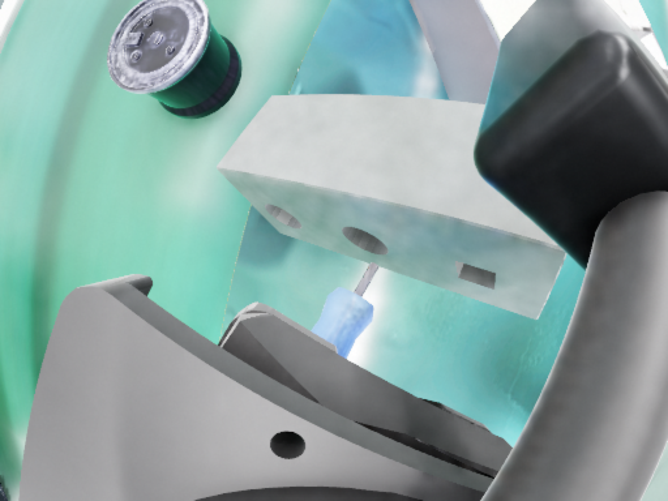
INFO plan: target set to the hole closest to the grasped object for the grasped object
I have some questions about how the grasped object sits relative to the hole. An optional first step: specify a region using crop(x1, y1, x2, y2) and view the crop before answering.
crop(310, 180, 470, 340)
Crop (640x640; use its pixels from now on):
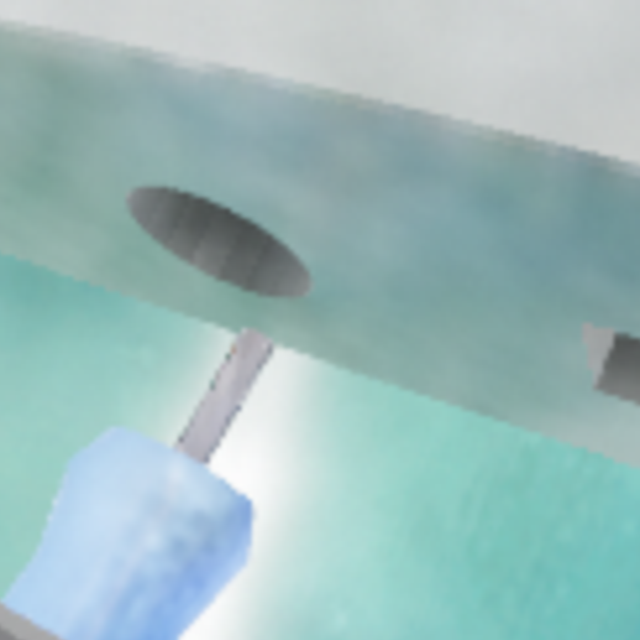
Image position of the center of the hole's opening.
x=218, y=244
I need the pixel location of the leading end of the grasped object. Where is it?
x=259, y=338
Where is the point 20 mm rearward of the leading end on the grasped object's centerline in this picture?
x=163, y=504
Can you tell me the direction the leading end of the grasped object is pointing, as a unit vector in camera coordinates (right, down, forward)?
[0.50, -0.83, 0.25]
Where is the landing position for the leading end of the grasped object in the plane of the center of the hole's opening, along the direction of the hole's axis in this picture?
x=285, y=286
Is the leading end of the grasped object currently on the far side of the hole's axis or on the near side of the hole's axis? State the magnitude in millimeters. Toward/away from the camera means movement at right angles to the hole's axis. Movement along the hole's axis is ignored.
2 mm to the far side
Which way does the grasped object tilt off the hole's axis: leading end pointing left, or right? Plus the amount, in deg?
2° right
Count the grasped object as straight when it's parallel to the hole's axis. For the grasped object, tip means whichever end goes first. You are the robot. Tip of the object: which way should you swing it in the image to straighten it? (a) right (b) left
b
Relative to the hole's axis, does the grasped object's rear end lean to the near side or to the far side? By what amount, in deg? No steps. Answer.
1° to the far side
